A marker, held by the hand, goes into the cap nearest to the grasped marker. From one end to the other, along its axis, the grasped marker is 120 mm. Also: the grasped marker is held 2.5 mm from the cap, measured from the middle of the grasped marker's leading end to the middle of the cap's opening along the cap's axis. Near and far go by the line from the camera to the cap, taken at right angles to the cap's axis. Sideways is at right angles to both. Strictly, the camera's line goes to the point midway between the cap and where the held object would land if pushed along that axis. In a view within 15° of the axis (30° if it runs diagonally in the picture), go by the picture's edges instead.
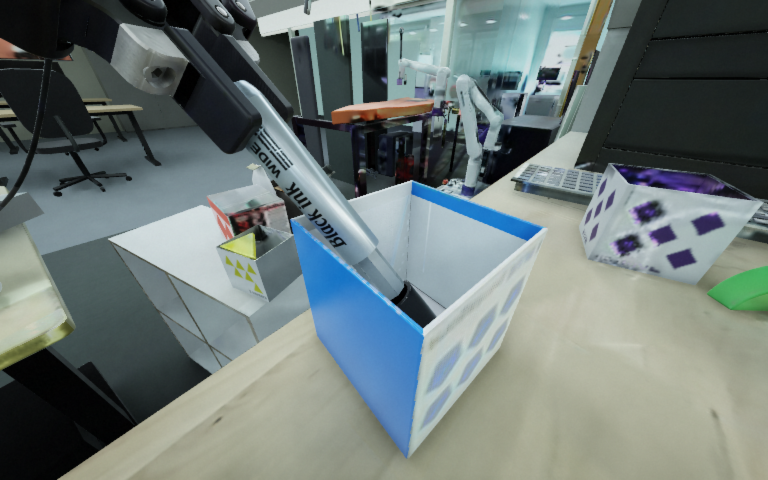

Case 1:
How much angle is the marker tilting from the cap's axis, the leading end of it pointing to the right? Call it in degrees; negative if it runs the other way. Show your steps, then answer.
Leading end at (392, 290)
50 mm back along its center line: (336, 223)
If it were straight, that would be at (334, 224)
The difference has a component of 2.6 px to the right
At about 1.98 px/mm, that's 2.6 / 1.98 = 1.3 mm
Its rear end leans asin(1.3 / 50) = 1° that way, so its leading end points to the left
Answer: -1

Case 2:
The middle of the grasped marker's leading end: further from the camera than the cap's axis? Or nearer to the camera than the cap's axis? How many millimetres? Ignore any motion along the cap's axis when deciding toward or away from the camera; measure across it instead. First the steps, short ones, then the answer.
Leading end at (392, 290), cap at (394, 295)
Gap along the axis ≈ 2.5 mm
Pushed straight in, it lands at (395, 293)
Its miss has a component of 1.0 px further from the camera
Scale that way ≈ 0.88 px/mm
Offset = 1.0 / 0.88 = 1.1 mm
Answer: 1.1 mm further
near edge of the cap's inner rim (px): (400, 301)
